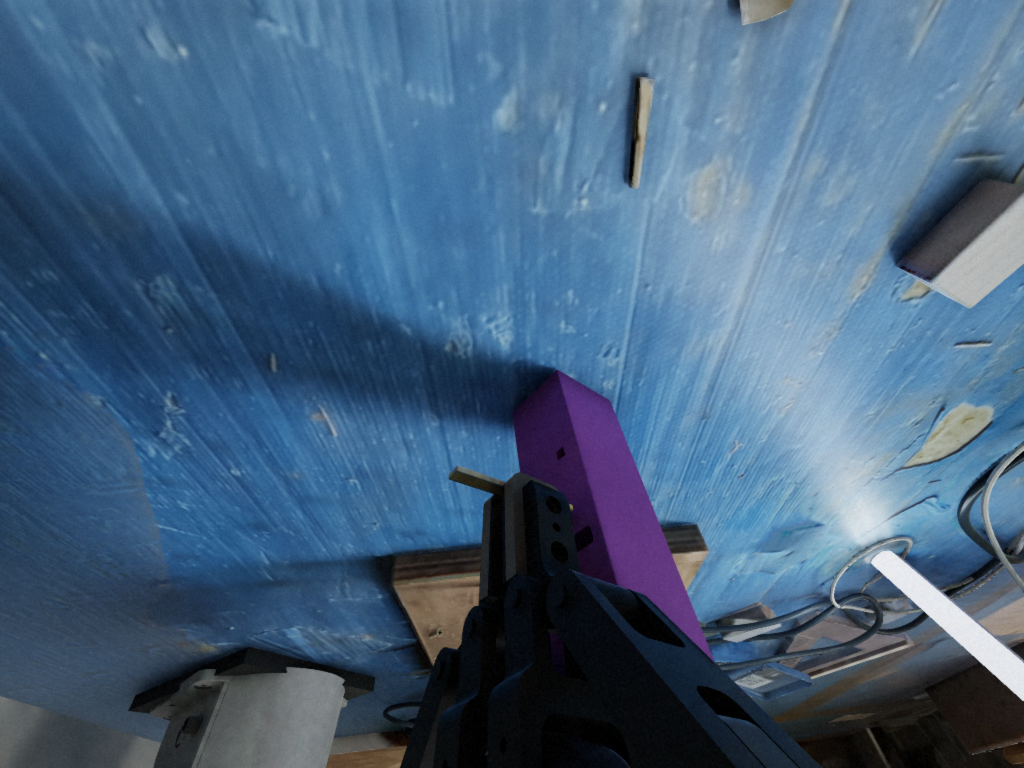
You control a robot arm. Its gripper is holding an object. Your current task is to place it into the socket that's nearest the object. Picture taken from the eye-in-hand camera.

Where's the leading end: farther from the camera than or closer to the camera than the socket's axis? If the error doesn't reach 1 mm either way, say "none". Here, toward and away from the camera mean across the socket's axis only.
farther

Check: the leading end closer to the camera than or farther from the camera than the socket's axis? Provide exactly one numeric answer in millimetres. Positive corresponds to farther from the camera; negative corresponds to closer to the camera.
8.5

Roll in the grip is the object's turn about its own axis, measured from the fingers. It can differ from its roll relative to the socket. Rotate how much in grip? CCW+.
+8°

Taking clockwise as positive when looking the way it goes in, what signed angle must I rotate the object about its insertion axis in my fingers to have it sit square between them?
-8°

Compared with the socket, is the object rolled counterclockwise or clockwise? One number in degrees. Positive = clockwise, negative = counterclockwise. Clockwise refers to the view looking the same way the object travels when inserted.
9

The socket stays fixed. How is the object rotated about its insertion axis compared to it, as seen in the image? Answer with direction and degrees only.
clockwise 9 degrees

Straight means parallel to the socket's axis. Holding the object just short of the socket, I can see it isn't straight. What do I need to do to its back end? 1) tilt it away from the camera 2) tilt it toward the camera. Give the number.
2

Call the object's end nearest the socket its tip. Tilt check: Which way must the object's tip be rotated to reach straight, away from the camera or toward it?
The tip must be rotated 4° away from the camera.

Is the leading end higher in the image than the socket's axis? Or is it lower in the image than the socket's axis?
higher

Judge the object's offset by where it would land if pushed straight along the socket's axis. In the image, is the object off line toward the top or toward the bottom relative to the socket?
Toward the top
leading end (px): (569, 511)
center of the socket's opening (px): (580, 539)
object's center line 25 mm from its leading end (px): (517, 493)
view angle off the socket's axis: 46°
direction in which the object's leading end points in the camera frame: [0.83, 0.38, 0.41]
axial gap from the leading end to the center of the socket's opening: 1.7 mm
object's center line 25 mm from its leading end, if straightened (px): (519, 492)
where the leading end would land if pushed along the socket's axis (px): (572, 512)
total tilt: 4°
